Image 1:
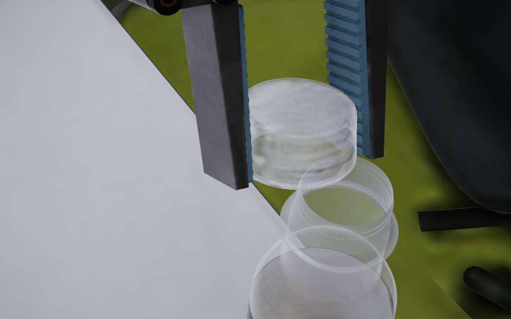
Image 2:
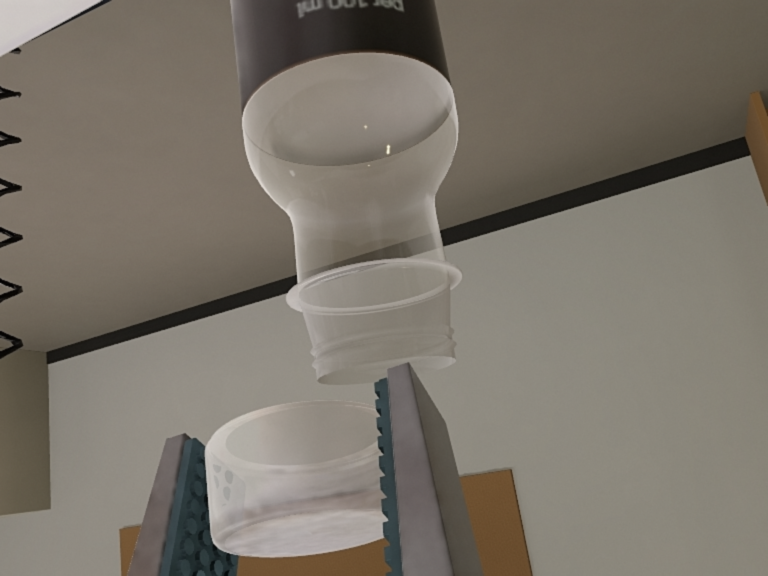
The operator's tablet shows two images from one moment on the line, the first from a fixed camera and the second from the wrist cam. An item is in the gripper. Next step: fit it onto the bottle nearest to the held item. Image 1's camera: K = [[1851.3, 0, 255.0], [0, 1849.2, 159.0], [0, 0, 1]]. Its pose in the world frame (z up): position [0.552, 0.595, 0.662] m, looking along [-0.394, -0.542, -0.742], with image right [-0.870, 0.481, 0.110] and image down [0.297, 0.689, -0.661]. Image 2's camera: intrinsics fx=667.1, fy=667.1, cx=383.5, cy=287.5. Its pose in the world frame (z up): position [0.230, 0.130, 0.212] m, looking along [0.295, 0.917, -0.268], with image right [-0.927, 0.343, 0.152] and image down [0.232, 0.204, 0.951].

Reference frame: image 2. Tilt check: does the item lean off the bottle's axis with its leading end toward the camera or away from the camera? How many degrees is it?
Away, 17°
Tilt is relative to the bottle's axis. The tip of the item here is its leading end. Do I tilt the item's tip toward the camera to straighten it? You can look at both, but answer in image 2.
Yes.
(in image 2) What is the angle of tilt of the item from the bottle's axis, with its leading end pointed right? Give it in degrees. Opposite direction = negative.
1
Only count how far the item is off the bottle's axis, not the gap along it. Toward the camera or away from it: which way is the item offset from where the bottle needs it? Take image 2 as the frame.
Toward
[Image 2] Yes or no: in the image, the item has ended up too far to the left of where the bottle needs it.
Yes
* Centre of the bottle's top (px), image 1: (345, 195)
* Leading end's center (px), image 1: (293, 157)
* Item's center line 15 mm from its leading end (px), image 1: (296, 119)
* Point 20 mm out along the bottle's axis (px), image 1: (354, 156)
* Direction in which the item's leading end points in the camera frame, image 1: [-0.06, 0.85, 0.53]
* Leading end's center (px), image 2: (306, 438)
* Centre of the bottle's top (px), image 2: (385, 358)
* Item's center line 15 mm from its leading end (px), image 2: (311, 508)
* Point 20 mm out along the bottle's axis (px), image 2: (398, 446)
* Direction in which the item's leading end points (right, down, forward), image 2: [-0.14, -0.83, 0.53]
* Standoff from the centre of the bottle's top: 15.5 mm
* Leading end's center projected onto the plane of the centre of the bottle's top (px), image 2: (297, 367)
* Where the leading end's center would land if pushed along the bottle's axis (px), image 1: (287, 187)
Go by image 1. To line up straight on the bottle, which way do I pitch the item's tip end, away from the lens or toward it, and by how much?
Away from the lens, 16°
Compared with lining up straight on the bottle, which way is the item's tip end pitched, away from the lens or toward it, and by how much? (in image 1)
Toward the lens, 16°
